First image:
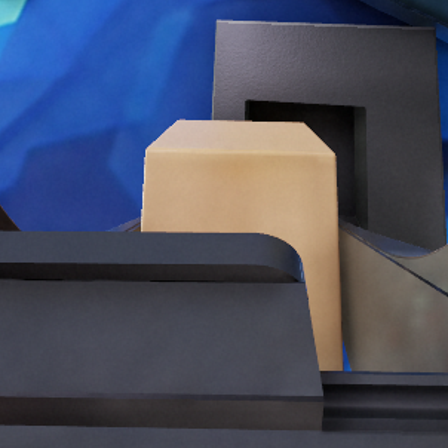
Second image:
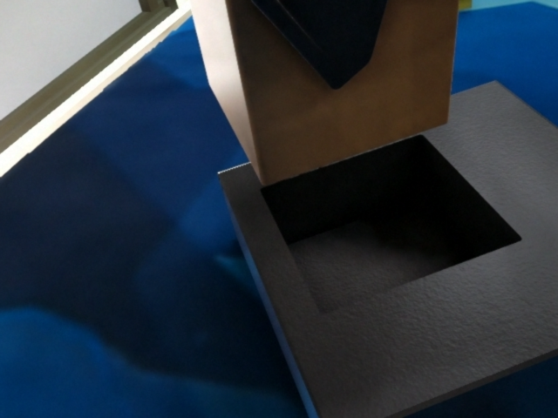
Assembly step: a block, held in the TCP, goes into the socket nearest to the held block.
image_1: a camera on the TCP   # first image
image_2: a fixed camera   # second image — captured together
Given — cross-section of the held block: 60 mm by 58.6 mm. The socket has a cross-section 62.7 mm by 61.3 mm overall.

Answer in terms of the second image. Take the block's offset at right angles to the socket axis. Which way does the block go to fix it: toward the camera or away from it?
Toward the camera, 26.6 mm.

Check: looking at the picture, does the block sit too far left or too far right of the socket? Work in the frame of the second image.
Too far left

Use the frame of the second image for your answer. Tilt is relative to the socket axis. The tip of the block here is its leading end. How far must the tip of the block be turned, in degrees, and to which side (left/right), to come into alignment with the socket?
3 degrees, right

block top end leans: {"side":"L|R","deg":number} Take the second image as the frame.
{"side":"R","deg":3}

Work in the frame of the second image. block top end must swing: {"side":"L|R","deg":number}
{"side":"L","deg":3}

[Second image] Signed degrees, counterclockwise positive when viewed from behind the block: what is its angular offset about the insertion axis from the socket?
+2

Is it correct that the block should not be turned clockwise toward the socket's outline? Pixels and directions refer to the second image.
No

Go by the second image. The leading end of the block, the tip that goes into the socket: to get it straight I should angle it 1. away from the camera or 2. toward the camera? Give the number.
2

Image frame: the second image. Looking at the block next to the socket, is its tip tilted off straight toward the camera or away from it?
Its tip is tilted off away from the camera.

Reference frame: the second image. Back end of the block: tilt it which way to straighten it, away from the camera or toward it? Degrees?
Away from the camera, 4°
